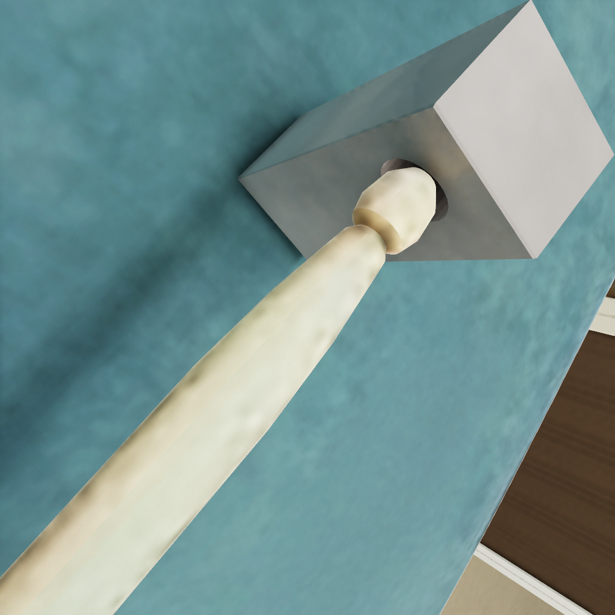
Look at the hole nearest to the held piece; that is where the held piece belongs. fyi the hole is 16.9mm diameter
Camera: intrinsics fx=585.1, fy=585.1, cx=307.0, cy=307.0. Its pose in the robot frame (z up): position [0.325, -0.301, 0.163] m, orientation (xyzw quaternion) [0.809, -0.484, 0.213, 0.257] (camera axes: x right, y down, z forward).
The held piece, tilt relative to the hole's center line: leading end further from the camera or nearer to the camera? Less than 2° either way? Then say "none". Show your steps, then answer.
Leading end at (425, 175)
50 mm back along its center line: (257, 367)
If it were straight, that would be at (256, 368)
The difference has a component of 0.5 px nearer to the camera
At about 0.94 px/mm, that's 0.5 / 0.94 = 0.5 mm
Its rear end leans asin(0.5 / 50) = 1° that way, so its leading end points further from the camera
=> none
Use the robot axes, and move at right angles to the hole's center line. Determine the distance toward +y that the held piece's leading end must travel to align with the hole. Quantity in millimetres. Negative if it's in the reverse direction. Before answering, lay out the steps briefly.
Move to the right ≈ 0.2 mm, along [-0.26, -0.77, 0.59]
Move further from the camera ≈ 8.7 mm, along [-0.19, -0.56, -0.81]
y: 0.2 × -0.77 + 8.7 × -0.56 = -5.0 mm
=> -5.0
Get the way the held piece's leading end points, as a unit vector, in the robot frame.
[0.95, -0.32, -0.01]
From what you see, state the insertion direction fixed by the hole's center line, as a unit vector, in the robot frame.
[0.95, -0.32, 0.00]
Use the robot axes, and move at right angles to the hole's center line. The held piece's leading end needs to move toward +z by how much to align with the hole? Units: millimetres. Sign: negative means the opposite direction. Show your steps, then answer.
Move to the right ≈ 0.2 mm, along [-0.26, -0.77, 0.59]
Move further from the camera ≈ 8.7 mm, along [-0.19, -0.56, -0.81]
z: 0.2 × 0.59 + 8.7 × -0.81 = -6.9 mm
=> -6.9
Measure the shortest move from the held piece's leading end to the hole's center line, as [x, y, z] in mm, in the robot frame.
[-1.7, -5.0, -6.9]
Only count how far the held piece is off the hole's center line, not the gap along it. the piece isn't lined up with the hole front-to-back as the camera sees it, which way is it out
forward, toward the camera
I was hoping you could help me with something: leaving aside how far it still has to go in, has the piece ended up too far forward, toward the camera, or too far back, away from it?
forward
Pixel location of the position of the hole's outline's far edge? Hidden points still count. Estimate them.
(399, 206)
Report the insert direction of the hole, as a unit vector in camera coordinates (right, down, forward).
[0.63, -0.72, 0.29]
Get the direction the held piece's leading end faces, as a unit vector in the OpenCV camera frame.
[0.63, -0.72, 0.30]
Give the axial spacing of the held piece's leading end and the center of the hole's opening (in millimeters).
1.1 mm
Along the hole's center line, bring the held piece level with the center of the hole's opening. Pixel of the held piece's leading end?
(428, 172)
